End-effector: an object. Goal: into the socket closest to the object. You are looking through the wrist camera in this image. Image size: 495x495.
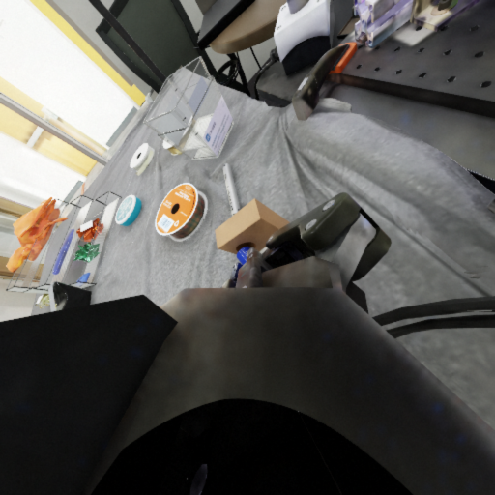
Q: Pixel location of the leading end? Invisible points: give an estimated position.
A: (243, 252)
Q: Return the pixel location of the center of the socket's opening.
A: (246, 247)
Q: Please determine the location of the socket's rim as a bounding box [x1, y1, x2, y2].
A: [235, 242, 256, 252]
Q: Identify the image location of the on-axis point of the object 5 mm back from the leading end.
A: (246, 255)
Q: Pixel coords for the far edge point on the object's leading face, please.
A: (244, 256)
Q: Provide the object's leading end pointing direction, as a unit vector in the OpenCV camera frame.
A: [-0.56, -0.66, 0.50]
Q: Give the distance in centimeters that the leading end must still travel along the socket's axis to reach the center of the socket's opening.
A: 0.5 cm
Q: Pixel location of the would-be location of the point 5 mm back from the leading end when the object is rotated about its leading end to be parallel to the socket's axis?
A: (244, 256)
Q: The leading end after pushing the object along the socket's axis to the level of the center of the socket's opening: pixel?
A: (242, 247)
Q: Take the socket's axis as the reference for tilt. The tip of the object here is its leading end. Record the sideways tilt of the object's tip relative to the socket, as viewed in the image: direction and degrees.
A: Left, 24°
